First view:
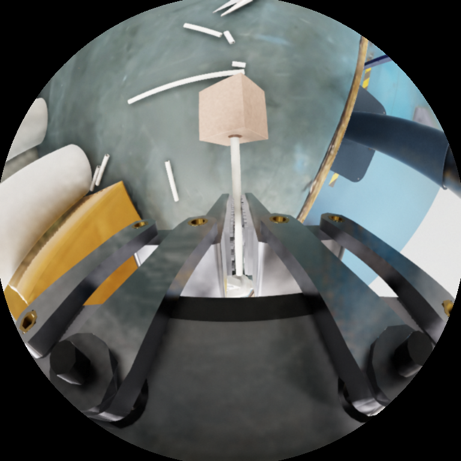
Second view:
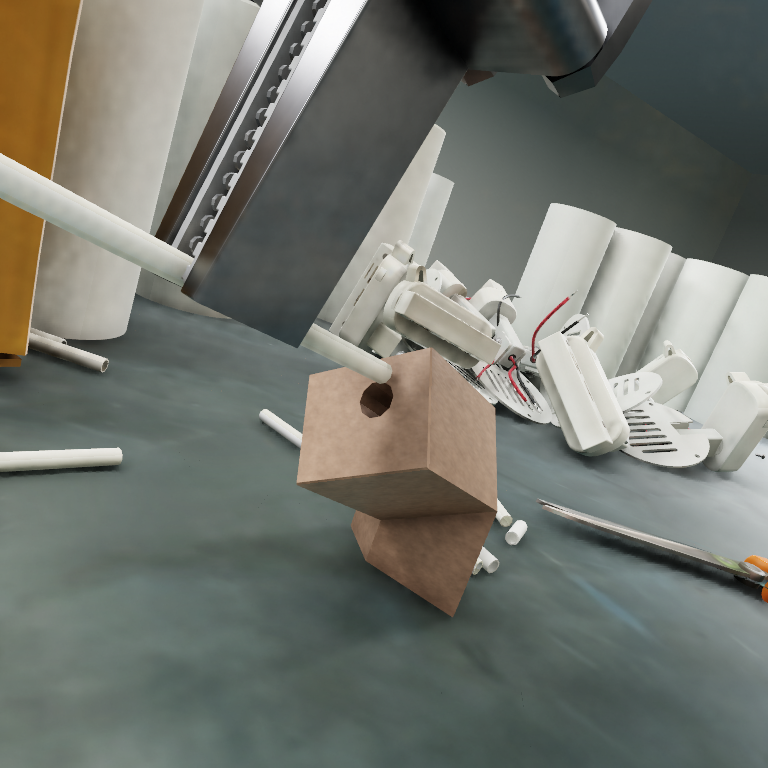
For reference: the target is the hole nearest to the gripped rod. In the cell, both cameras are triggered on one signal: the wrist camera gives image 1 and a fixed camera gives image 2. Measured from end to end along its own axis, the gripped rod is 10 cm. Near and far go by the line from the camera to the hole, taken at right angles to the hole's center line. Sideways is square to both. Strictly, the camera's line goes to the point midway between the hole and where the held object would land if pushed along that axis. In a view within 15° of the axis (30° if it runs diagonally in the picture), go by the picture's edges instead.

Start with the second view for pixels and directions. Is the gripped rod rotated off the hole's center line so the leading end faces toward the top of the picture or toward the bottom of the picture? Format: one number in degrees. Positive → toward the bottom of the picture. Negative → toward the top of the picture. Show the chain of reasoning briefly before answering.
Leading end at (383, 373)
50 mm back along its center line: (218, 288)
If it were straight, that would be at (235, 258)
The difference has a component of 34.7 px toward the bottom of the picture
At about 5.73 px/mm, that's 34.7 / 5.73 = 6.1 mm
Its back end leans asin(6.1 / 50) = 7° that way, so its leading end points toward the top of the picture
Answer: -7
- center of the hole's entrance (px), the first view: (235, 136)
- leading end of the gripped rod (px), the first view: (234, 137)
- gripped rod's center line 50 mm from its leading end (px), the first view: (237, 214)
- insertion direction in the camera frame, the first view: [-0.04, -0.96, -0.29]
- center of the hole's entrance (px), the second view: (376, 399)
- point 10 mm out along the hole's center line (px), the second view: (353, 383)
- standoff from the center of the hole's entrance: 2.6 mm
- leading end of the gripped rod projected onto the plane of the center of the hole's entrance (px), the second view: (388, 377)
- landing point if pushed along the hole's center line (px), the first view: (234, 133)
